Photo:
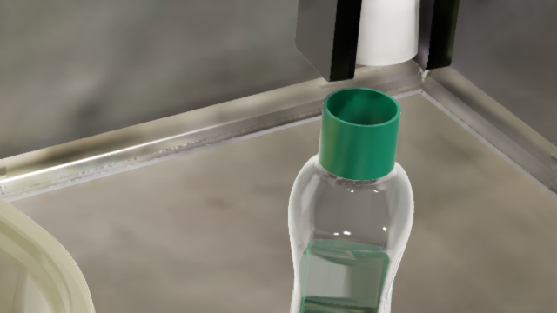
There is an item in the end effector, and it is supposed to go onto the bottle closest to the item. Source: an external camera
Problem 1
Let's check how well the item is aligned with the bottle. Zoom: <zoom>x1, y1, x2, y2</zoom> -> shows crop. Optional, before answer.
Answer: <zoom>260, 0, 460, 200</zoom>
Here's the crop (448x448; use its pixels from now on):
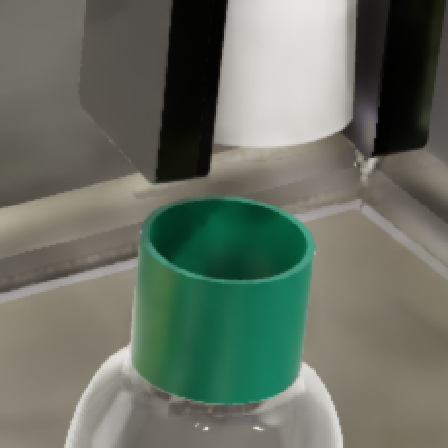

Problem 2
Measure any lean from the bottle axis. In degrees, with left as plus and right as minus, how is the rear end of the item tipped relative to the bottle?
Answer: +4°

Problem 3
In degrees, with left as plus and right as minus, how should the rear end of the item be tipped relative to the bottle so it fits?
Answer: -4°

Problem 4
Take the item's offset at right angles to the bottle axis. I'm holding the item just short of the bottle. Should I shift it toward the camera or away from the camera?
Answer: I should shift it away from the camera.

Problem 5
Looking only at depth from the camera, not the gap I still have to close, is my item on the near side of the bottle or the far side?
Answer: It's on the near side.

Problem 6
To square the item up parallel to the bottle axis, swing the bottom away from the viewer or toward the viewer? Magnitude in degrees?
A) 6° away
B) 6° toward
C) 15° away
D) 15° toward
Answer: A

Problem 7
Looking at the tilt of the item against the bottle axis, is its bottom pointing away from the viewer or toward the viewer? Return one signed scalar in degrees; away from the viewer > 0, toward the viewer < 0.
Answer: -6
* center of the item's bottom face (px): [251, 109]
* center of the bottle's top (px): [227, 239]
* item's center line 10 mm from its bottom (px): [254, 26]
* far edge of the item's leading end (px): [256, 71]
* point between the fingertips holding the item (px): [247, 121]
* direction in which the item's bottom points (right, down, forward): [-0.02, 0.91, 0.42]
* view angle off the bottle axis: 60°
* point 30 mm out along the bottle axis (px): [252, 9]
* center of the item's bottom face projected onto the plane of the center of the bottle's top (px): [236, 253]
